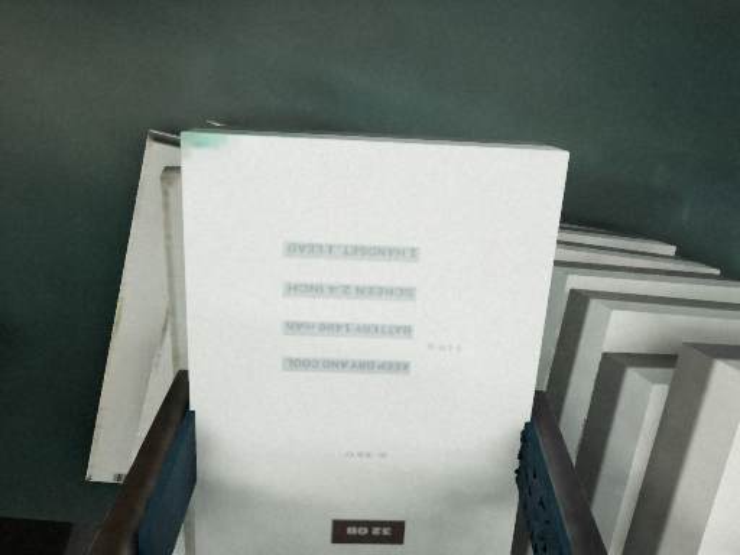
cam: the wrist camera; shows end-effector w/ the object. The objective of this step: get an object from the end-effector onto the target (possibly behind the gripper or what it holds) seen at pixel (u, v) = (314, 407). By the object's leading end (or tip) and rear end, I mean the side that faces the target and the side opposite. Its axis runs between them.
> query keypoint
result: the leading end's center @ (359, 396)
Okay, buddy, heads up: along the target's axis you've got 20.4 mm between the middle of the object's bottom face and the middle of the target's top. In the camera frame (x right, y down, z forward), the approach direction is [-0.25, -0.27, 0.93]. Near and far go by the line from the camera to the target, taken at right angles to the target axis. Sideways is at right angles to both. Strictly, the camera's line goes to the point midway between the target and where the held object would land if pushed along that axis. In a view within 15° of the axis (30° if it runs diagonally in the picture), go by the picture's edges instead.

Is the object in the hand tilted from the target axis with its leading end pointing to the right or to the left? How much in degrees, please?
right, 12°

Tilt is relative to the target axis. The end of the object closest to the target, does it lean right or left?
It leans right.

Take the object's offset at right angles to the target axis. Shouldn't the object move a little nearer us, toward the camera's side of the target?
No

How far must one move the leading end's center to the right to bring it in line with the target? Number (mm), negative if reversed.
-14.0

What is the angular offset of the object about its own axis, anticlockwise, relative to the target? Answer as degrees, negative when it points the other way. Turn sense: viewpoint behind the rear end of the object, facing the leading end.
-1

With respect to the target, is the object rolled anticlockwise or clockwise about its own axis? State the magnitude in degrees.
clockwise, 1°

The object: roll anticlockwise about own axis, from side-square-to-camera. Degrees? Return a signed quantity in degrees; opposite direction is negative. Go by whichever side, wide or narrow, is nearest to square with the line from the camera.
-5

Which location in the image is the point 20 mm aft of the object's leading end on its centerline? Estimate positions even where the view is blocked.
(361, 432)

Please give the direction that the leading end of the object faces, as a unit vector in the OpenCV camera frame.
[-0.04, -0.30, 0.95]

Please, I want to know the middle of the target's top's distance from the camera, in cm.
20.9 cm

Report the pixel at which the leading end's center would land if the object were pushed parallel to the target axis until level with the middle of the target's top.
(344, 368)

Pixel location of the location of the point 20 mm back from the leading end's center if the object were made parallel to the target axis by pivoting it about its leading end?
(376, 429)
